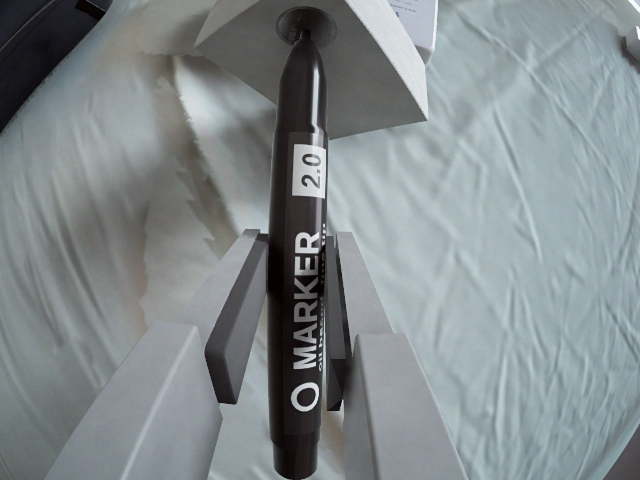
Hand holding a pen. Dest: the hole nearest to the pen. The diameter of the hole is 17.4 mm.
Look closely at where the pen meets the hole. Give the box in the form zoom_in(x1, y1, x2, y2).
zoom_in(180, 0, 410, 230)
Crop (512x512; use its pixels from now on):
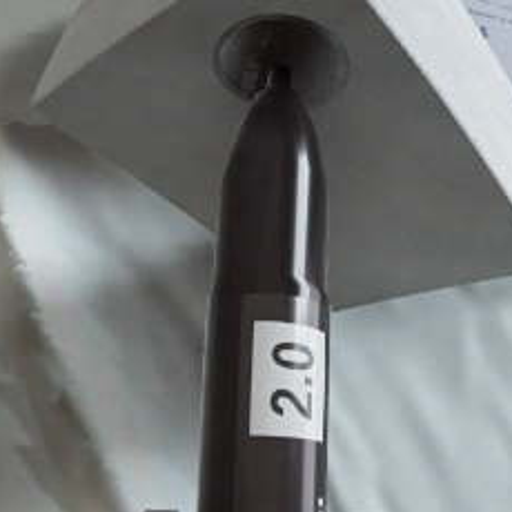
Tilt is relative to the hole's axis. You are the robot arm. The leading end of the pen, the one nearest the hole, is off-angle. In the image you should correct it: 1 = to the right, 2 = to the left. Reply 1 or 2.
1
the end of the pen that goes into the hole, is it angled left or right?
left
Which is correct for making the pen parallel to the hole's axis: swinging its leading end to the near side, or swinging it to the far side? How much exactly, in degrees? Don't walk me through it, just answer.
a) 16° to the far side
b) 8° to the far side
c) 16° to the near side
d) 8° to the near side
b
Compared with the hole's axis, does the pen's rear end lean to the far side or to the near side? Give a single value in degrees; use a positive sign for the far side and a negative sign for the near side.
8
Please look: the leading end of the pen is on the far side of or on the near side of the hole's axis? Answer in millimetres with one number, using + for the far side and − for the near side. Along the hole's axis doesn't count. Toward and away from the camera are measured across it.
0
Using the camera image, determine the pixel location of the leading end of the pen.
(281,65)
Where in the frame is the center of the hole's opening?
(281,65)
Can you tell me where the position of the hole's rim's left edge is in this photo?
(220,55)
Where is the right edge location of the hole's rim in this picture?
(341,78)
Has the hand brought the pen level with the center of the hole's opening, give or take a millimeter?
yes
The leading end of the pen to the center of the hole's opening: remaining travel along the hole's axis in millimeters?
0 mm
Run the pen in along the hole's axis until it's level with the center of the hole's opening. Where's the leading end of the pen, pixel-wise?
(281,64)
